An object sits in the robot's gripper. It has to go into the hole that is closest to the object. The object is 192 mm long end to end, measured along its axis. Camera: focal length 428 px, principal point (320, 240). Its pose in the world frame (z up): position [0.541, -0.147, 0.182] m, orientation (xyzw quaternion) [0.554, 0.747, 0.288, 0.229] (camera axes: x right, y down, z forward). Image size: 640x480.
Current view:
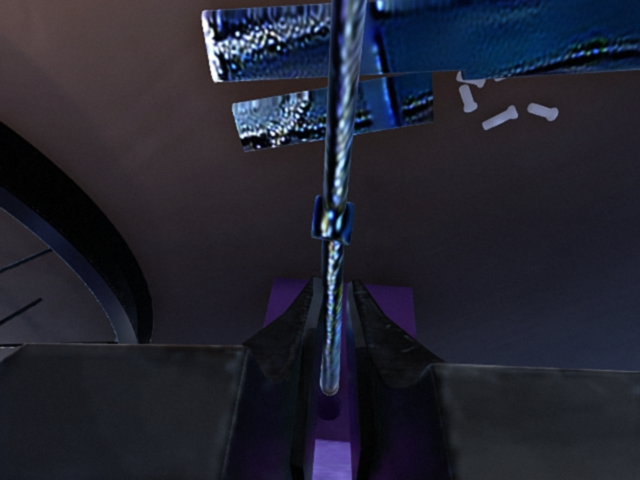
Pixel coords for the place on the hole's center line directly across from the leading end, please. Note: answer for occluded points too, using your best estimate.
(329, 399)
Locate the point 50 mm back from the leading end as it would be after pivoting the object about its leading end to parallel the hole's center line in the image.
(333, 313)
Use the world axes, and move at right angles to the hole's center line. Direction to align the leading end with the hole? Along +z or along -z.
+z
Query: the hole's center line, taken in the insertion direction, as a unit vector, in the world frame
[0.96, 0.27, 0.00]
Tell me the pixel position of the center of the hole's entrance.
(328, 406)
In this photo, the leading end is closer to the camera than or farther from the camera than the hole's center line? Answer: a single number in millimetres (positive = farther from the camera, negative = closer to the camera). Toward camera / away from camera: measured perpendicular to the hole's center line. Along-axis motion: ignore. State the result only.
6.3
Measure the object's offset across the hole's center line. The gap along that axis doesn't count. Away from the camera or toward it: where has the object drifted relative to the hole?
Away from it
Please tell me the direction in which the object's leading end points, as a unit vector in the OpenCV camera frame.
[-0.02, 0.73, 0.69]
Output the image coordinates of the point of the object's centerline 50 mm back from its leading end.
(334, 313)
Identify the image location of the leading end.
(329, 385)
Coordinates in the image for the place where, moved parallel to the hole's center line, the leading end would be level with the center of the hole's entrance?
(329, 391)
